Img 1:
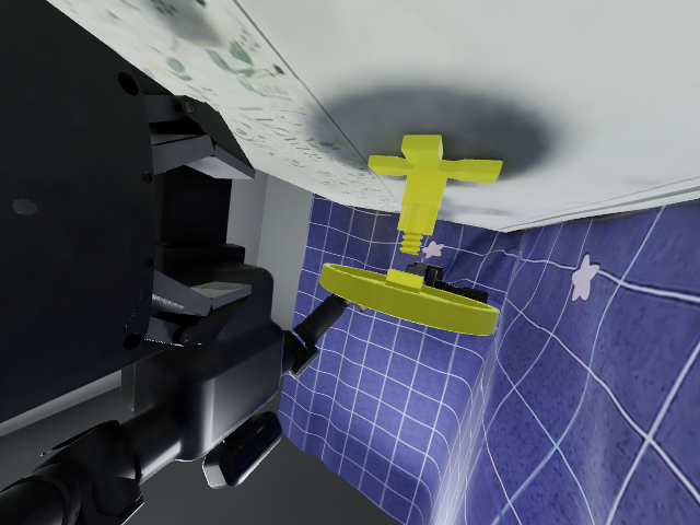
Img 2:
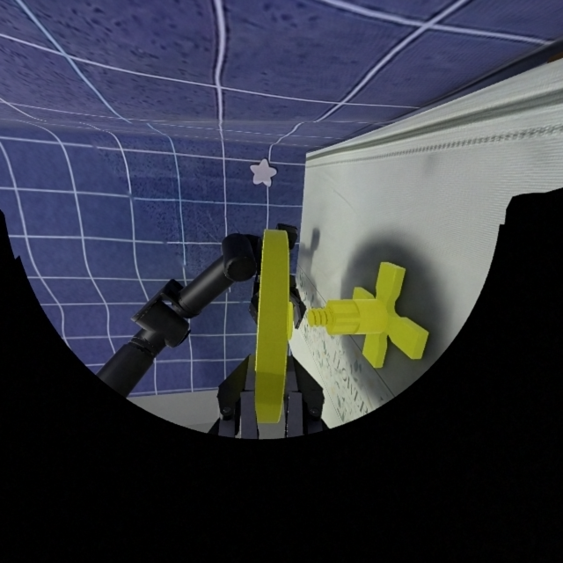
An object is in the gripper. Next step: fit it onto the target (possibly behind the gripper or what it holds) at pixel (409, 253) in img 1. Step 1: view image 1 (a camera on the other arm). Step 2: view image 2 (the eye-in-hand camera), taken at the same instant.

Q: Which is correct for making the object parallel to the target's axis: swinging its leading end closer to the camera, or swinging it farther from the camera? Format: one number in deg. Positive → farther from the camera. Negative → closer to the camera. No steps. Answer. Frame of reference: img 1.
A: -8

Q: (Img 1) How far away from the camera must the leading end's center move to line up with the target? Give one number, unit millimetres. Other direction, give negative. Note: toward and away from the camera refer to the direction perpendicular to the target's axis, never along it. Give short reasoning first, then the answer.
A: Img 1: leading end at x=406, y=272, target at x=409, y=253
Img 2: leading end at x=291, y=320, target at x=309, y=317
Let g be the gap along the axis, d the offset away from img 1's camera, and s the offset to the right in img 1
s ≈ 1.0 mm
In img 1 it looks 23.3 mm out along the axis: 1.0 g - 0.06 d = 23.3
In img 2 it looks 2.6 mm across the axis (down is positive): 0.6 d - 0.8 s = 2.6
Solving: g = 23.6 mm, d = 5.7 mm
Final answer: -5.7

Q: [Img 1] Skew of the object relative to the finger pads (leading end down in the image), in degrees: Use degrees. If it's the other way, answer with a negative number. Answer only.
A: -90

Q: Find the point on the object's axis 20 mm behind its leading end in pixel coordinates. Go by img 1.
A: x=401, y=288

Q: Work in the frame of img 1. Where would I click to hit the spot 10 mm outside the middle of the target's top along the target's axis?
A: x=407, y=261

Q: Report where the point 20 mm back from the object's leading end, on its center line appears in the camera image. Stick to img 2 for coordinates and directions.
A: x=272, y=320

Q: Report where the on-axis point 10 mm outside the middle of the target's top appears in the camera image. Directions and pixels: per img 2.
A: x=301, y=318

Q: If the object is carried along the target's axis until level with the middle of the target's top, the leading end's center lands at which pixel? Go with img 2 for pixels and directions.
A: x=311, y=320

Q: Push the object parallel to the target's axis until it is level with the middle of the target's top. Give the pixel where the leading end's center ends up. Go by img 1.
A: x=410, y=253

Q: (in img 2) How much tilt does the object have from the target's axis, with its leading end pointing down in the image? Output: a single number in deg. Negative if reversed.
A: 4

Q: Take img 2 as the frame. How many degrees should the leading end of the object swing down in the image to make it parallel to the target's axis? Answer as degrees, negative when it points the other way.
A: -4
